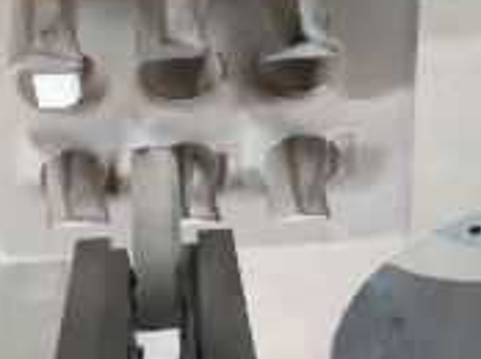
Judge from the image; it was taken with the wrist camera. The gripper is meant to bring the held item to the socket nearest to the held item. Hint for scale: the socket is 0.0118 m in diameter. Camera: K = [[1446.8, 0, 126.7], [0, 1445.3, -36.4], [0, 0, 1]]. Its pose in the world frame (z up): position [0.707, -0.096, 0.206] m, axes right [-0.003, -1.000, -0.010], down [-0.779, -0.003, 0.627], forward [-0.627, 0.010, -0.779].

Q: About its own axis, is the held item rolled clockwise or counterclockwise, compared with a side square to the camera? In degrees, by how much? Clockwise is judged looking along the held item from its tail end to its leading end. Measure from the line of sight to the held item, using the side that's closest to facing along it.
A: counterclockwise, 4°
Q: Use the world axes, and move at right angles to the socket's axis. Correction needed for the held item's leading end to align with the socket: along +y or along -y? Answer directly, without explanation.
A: -y
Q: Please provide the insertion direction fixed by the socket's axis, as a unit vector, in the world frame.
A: [0.00, 0.00, -1.00]
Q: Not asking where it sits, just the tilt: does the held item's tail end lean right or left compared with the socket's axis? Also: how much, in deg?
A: right, 2°
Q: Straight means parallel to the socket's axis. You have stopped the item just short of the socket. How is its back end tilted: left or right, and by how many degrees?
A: Right, 2°
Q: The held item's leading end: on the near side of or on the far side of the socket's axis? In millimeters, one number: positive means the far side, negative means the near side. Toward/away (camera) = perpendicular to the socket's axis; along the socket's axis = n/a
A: 2.0
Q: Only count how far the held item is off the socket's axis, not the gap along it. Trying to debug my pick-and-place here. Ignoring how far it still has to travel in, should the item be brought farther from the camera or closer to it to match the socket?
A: Closer
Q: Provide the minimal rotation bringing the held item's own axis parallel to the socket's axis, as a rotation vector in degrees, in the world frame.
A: [-2, 10, 0]
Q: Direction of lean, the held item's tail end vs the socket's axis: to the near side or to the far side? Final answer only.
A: far side
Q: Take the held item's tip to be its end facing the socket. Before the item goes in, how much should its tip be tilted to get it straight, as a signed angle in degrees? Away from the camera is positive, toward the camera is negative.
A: +10°
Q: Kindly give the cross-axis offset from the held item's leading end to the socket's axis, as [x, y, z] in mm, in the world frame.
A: [2.1, -3.7, 0.0]
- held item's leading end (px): x=154, y=158
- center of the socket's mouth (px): x=180, y=73
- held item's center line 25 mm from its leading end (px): x=161, y=329
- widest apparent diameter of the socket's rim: 84 px
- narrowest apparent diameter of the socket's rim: 62 px
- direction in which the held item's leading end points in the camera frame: [-0.02, -0.75, 0.66]
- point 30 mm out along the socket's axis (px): x=184, y=238
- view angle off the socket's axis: 43°
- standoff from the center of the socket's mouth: 14.4 mm
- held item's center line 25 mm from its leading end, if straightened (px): x=155, y=310
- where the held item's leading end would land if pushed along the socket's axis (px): x=153, y=84
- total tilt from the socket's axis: 10°
